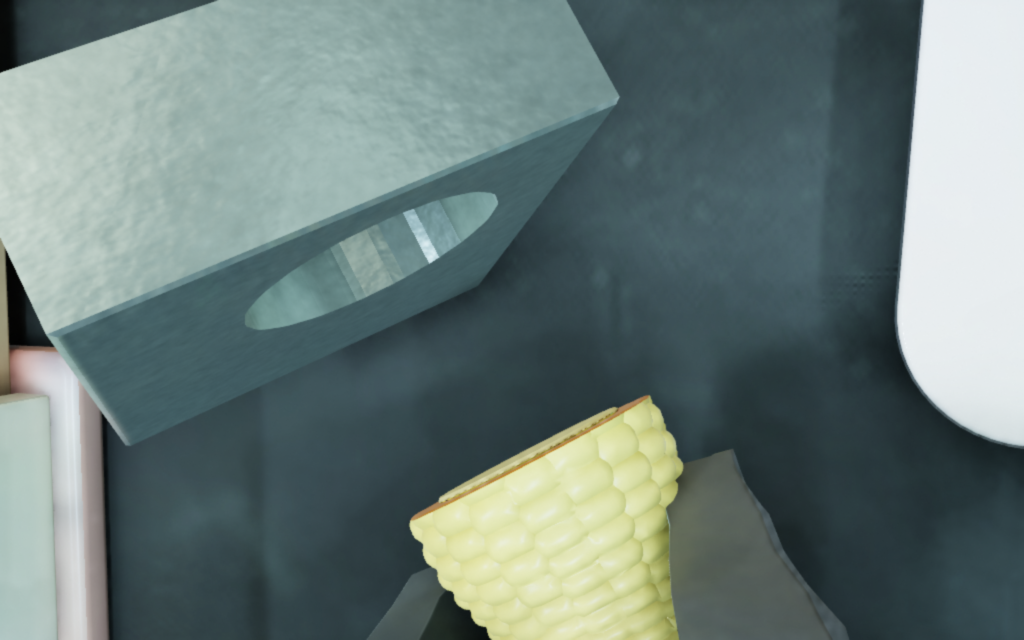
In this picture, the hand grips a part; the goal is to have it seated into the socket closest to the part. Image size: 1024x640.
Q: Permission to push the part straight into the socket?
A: Not yet. Shift the part 7 mm left and 3 mm away from the camera. Then slide it straight in.
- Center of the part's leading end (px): [526, 452]
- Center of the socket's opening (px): [374, 263]
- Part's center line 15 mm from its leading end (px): [576, 548]
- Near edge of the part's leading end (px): [531, 454]
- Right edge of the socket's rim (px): [498, 200]
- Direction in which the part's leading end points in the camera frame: [-0.46, -0.88, 0.09]
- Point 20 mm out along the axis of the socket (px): [436, 384]
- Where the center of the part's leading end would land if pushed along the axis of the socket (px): [415, 237]
